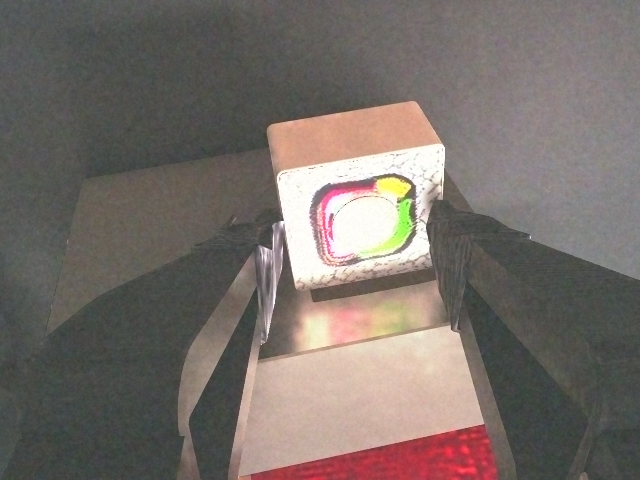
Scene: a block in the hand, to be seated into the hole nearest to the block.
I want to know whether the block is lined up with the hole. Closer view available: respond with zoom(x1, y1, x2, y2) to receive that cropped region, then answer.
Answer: zoom(190, 60, 530, 400)
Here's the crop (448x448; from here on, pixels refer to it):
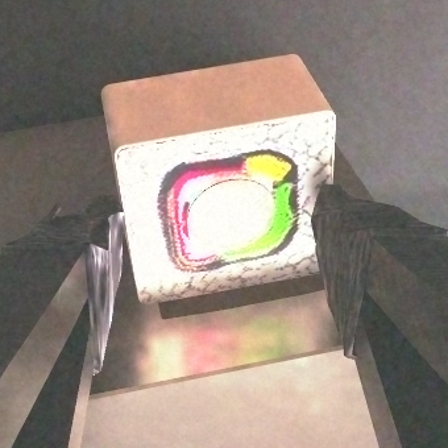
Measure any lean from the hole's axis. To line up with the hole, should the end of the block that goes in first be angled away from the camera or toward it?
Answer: toward
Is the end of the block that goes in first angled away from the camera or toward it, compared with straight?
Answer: away
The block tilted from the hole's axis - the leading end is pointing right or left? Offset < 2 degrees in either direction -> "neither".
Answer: neither
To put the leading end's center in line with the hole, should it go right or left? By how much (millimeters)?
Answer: Right, 4.8 mm
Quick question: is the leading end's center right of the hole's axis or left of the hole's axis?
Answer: Left
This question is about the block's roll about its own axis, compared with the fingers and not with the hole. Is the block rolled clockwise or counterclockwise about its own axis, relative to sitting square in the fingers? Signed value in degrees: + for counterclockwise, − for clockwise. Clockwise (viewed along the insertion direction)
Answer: 9
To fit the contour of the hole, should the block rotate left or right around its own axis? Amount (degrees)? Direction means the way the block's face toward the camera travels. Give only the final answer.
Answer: Right, 1 degree
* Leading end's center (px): (223, 254)
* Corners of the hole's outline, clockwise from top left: (143, 248), (323, 214), (362, 283), (162, 321)
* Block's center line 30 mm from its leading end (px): (216, 127)
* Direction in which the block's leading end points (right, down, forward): [0.08, 0.76, 0.65]
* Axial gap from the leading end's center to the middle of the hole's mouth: 2.7 mm
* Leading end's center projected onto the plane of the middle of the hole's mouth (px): (224, 265)
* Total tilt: 4 degrees
